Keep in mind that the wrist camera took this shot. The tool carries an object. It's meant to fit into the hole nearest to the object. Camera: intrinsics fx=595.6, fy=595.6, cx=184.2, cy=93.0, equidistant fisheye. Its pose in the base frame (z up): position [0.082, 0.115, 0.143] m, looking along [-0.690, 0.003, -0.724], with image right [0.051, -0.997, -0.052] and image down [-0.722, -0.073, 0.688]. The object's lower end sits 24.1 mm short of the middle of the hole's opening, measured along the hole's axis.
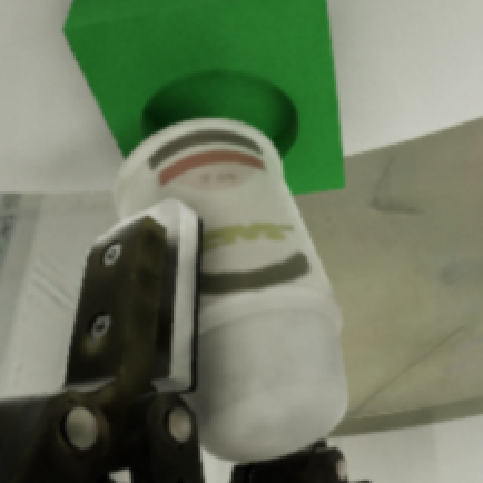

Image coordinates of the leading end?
(198, 185)
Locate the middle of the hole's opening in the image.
(219, 129)
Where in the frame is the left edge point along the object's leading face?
(113, 195)
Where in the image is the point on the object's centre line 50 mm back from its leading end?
(250, 347)
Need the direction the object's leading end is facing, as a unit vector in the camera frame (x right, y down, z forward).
[-0.19, -0.54, 0.82]
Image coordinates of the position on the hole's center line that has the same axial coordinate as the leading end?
(218, 196)
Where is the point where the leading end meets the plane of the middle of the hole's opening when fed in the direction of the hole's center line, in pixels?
(201, 118)
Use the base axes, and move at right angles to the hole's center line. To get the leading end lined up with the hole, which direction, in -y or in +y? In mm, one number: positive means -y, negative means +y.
+5.6
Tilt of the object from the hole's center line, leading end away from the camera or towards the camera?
away
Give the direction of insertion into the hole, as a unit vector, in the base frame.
[0.00, 0.00, -1.00]
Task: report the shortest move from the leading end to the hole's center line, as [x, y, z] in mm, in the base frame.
[-4.1, -5.6, 0.0]
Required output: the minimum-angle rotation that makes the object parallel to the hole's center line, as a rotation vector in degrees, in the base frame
[-13, -11, 0]
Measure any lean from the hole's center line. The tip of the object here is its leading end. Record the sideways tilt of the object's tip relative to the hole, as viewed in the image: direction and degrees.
Left, 14°
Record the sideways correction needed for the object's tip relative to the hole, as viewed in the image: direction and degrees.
Right, 14°
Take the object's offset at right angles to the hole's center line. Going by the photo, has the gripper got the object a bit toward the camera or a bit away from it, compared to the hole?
A bit toward the camera, 4.4 mm.
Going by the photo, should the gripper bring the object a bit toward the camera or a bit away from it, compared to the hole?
A bit away from the camera, 4.4 mm.
